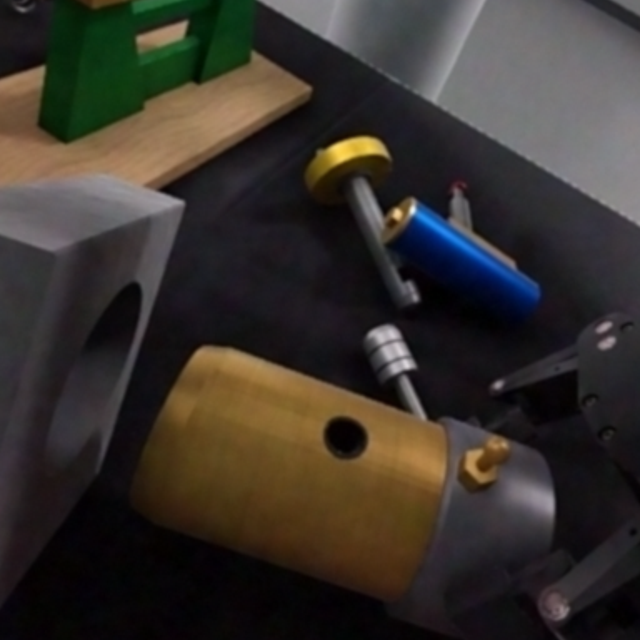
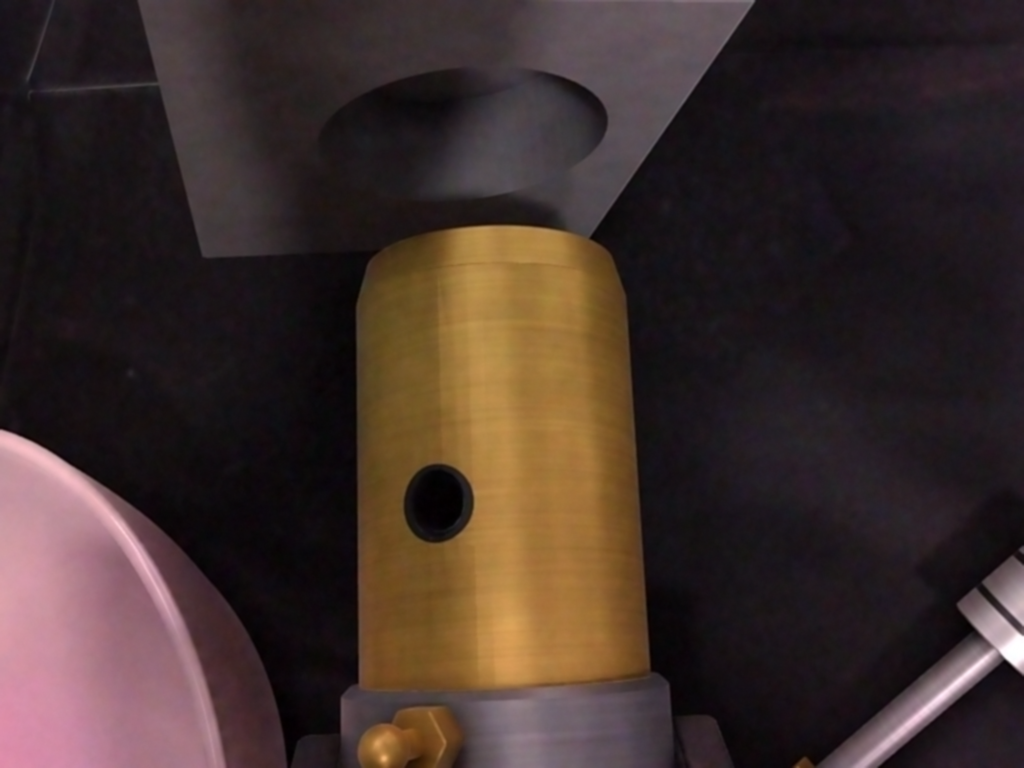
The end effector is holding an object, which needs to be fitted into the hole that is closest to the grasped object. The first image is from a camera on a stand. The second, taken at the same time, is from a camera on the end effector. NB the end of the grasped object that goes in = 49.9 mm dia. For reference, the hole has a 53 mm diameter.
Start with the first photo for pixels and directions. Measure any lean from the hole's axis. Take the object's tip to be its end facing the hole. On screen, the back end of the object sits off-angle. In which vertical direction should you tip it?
Up
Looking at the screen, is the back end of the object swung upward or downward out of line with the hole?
downward
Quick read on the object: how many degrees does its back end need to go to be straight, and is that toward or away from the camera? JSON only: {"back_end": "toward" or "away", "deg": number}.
{"back_end": "away", "deg": 3}
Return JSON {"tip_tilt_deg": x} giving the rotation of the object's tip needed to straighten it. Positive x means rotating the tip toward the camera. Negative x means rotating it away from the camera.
{"tip_tilt_deg": 3}
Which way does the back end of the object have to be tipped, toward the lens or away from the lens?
Away from the lens
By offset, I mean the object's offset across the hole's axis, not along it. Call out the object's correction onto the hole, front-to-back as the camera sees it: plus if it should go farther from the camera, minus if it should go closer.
-8 mm
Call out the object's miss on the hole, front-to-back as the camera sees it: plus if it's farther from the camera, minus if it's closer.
+8 mm
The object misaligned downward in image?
Yes
